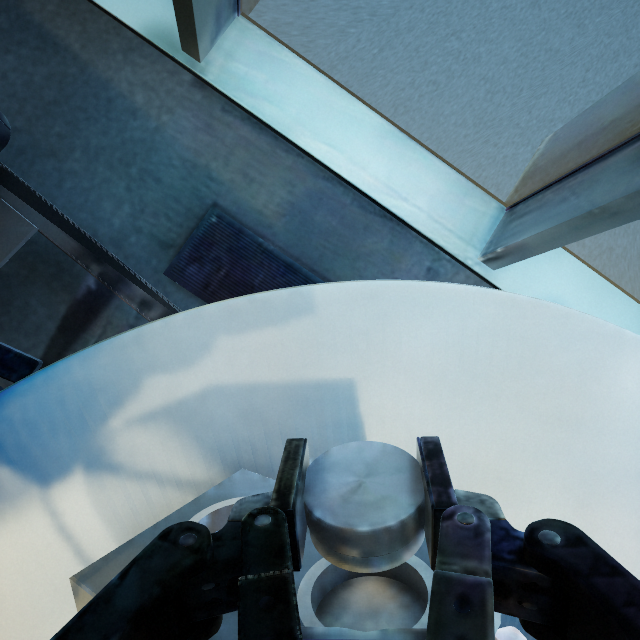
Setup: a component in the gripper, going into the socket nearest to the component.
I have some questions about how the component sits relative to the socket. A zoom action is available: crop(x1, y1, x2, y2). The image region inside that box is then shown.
crop(240, 350, 530, 640)
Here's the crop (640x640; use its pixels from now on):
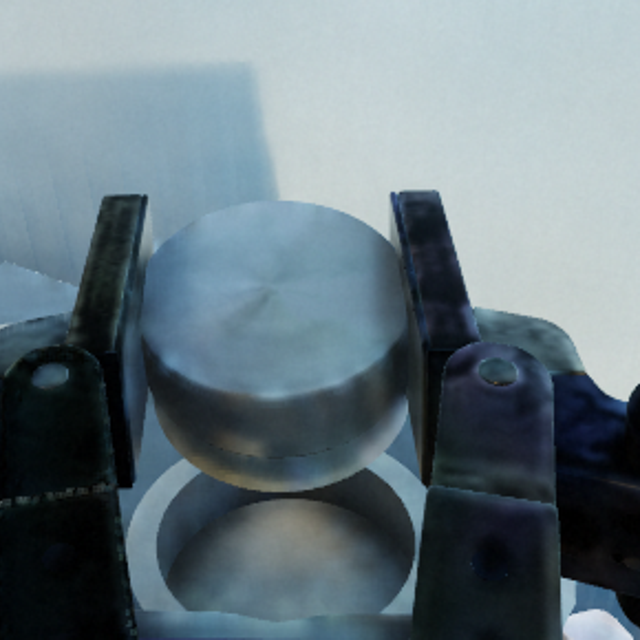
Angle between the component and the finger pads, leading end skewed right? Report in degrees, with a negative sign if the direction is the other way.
2
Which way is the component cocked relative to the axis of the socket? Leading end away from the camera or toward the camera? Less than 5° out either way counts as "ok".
Away
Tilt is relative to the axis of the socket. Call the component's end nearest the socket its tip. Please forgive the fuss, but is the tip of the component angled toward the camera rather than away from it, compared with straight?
No
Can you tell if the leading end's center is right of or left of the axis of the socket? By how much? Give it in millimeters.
Right, 1.5 mm
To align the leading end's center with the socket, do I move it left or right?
Left
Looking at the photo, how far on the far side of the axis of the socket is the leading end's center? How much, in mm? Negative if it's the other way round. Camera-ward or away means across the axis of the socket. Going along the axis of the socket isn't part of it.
-5.2
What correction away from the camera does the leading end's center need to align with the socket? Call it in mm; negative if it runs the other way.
5.2
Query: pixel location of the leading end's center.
(280, 380)
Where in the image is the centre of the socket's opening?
(284, 534)
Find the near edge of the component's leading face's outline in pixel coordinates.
(291, 491)
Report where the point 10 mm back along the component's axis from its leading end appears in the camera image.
(275, 328)
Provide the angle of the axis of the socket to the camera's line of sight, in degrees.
48°
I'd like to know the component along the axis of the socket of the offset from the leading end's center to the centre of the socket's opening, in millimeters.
31.5 mm
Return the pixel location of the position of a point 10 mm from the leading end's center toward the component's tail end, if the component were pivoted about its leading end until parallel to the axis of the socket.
(275, 319)
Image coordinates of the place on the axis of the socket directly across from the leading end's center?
(268, 359)
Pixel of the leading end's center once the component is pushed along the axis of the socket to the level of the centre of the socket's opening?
(296, 560)
